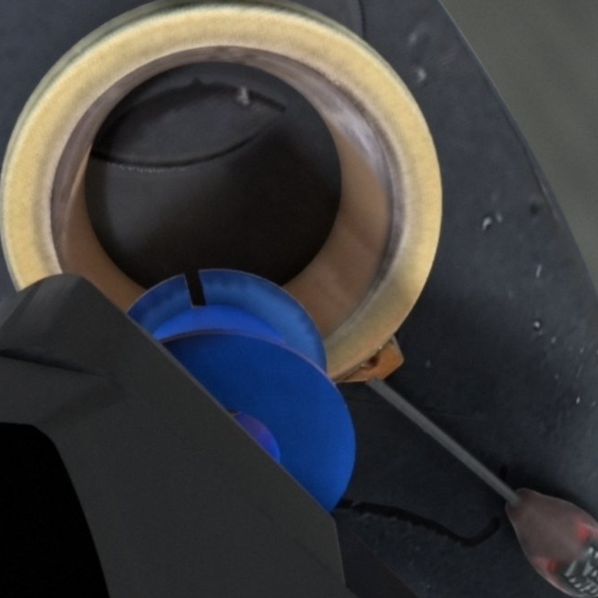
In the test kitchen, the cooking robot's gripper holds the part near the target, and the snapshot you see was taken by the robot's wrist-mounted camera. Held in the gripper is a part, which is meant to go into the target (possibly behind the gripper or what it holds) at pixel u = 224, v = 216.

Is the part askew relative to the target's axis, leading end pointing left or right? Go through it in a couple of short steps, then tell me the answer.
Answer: Leading end at [216, 374]
10 mm back along its center line: [216, 395]
If it were straight, that would be at [218, 394]
The difference has a component of 2.6 px left
At about 4.68 px/mm, that's 2.6 / 4.68 = 0.6 mm
Its rear end leans asin(0.6 / 10) = 3° that way, so its leading end points right
=> Right
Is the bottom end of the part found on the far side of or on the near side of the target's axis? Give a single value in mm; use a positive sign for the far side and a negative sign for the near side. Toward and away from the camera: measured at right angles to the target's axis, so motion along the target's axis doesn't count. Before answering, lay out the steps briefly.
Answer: Leading end at [216, 374], target at [224, 216]
Gap along the axis ≈ 12.1 mm
Pushed straight in, it lands at [213, 352]
Its miss has a component of 133.1 px to the far side
Scale that way ≈ 4.03 px/mm
Offset = 133.1 / 4.03 = 33.0 mm
=> 33.0
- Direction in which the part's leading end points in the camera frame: [0.01, -0.50, 0.87]
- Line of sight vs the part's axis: 28°
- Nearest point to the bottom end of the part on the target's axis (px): [228, 226]
